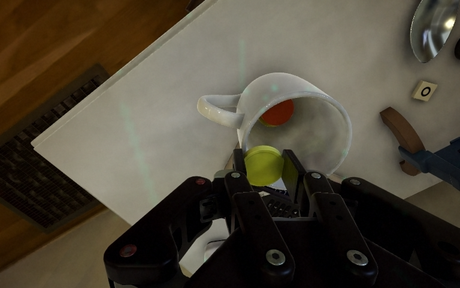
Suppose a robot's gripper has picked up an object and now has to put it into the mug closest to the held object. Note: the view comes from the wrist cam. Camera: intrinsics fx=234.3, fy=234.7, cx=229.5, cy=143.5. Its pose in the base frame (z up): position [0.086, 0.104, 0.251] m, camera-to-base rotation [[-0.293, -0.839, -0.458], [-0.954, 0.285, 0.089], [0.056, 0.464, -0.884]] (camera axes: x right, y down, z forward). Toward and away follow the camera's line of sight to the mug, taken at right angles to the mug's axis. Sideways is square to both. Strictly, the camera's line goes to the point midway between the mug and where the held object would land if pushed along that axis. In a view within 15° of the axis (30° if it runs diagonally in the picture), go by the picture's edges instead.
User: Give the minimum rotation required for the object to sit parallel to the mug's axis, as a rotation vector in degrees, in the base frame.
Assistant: [2, 3, 0]
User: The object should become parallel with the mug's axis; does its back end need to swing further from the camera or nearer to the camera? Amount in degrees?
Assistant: 2 deg nearer
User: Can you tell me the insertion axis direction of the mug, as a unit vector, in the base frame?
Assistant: [0.00, 0.00, -1.00]
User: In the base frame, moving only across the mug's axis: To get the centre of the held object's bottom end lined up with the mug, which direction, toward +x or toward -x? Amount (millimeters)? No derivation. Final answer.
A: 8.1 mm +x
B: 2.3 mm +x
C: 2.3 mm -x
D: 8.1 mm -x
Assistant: B
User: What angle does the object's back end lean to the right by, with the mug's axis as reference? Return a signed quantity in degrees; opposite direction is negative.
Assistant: -3
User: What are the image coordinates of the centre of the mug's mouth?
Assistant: (296, 146)
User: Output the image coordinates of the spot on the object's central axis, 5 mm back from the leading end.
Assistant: (262, 168)
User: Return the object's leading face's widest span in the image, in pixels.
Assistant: 45
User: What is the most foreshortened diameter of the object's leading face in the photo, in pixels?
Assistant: 36
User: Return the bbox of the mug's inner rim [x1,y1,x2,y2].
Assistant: [245, 97, 347, 187]
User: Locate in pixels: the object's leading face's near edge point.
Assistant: (252, 147)
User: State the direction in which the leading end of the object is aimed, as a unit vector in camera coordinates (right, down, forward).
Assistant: [-0.03, -0.51, 0.86]
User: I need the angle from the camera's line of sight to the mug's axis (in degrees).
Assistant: 34
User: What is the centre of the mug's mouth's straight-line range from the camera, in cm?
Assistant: 18.1 cm
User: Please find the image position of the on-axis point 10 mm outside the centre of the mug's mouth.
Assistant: (301, 153)
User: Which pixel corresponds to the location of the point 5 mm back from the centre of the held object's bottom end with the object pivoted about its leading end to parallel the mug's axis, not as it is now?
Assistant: (262, 168)
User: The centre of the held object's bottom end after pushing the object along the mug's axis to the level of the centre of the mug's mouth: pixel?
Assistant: (260, 160)
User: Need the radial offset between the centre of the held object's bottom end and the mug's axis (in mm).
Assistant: 28.9
